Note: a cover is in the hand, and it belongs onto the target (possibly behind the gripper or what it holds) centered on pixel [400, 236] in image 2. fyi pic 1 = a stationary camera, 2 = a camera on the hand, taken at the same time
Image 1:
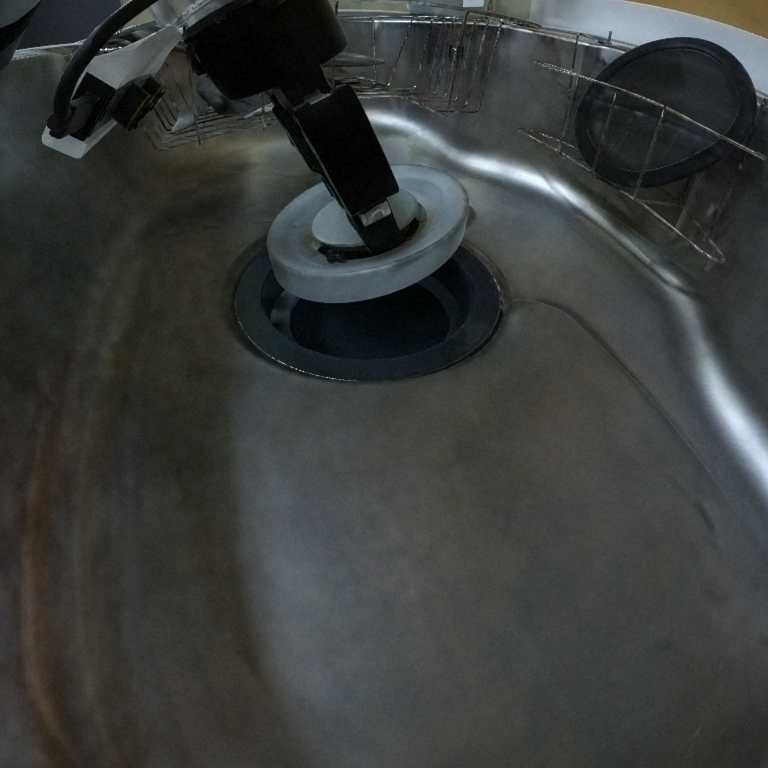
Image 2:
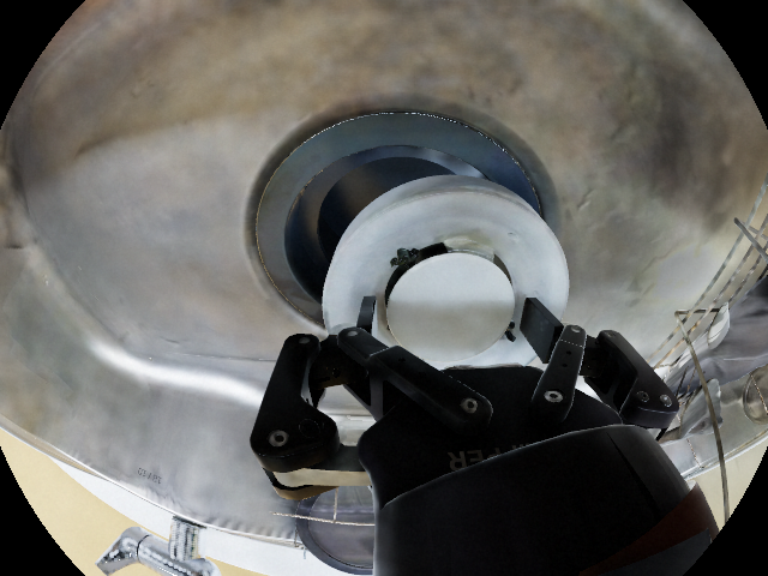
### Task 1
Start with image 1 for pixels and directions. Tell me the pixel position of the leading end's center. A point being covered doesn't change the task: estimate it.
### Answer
(365, 231)

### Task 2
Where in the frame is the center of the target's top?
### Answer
(368, 311)

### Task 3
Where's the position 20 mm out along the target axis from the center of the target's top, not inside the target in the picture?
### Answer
(369, 289)

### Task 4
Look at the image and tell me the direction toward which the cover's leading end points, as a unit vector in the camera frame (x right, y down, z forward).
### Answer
[0.21, 0.54, 0.81]

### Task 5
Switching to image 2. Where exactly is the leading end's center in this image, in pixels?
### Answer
(449, 296)

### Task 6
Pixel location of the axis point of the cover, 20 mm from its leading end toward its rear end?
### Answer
(455, 315)

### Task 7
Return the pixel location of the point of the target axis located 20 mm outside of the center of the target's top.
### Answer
(401, 253)

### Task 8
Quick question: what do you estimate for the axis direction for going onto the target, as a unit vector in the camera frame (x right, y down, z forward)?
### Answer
[0.02, -0.72, 0.70]

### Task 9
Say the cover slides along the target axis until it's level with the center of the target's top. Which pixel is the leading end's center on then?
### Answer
(439, 244)

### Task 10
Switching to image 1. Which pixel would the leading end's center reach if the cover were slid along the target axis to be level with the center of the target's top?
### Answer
(364, 288)

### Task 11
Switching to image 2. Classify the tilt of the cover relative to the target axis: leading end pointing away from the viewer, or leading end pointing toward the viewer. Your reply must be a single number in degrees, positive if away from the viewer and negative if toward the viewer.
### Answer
15.4

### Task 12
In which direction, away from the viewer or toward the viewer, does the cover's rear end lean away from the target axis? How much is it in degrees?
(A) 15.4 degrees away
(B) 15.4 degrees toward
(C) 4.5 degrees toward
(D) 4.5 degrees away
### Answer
B

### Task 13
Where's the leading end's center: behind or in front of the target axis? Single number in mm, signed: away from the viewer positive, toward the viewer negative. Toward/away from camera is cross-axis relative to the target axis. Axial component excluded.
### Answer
11

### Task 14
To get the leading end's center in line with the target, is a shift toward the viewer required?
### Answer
yes
